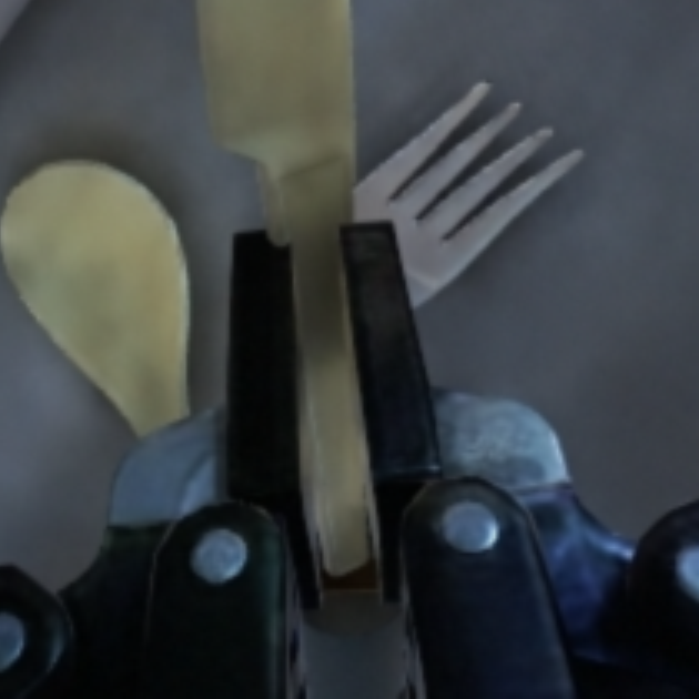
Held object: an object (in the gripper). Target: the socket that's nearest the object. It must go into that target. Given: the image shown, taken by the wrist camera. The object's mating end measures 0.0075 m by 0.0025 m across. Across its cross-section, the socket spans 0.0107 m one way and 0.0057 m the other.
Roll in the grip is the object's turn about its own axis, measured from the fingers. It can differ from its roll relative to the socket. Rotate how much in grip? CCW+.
-22°
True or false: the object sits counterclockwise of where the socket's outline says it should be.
True.
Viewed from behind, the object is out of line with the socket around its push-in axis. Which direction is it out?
Counterclockwise
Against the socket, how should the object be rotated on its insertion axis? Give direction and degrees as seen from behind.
Clockwise 26°
